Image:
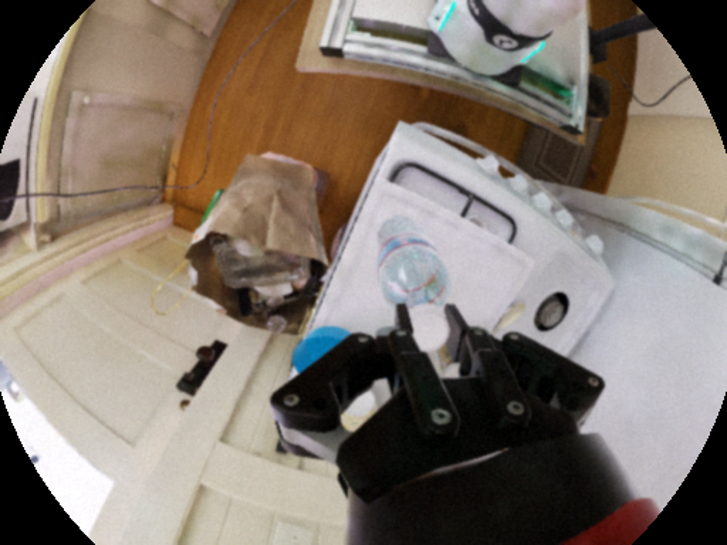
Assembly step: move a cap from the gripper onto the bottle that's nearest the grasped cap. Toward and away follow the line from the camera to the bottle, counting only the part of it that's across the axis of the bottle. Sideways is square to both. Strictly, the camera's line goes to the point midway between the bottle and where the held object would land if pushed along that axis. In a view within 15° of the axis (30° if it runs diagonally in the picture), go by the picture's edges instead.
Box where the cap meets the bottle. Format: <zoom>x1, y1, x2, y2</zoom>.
<zoom>360, 260, 510, 410</zoom>
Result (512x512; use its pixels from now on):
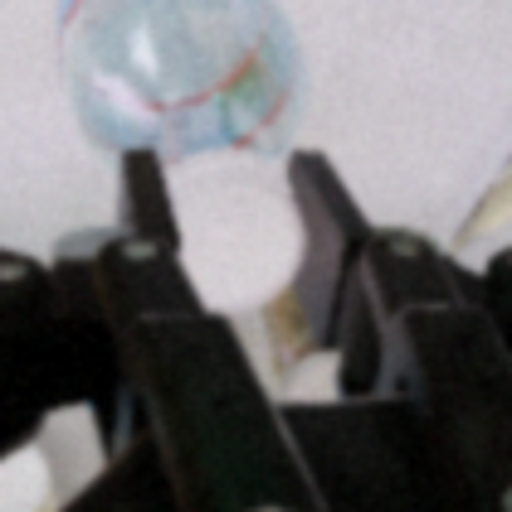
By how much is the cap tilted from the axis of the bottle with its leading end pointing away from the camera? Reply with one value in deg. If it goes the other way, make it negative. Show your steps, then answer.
Leading end at x=220, y=214
10 mm back along its center line: x=228, y=241
If it were straight, that would be at x=229, y=245
The difference has a component of 4.3 px nearer to the camera
At about 4.33 px/mm, that's 4.3 / 4.33 = 1.0 mm
Its back end leans asin(1.0 / 10) = 6° that way, so its leading end points further from the camera
Answer: 6
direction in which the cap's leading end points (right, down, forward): [0.06, -0.31, 0.95]
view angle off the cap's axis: 30 deg
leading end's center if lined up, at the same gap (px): x=233, y=223
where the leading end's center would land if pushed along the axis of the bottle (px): x=208, y=177
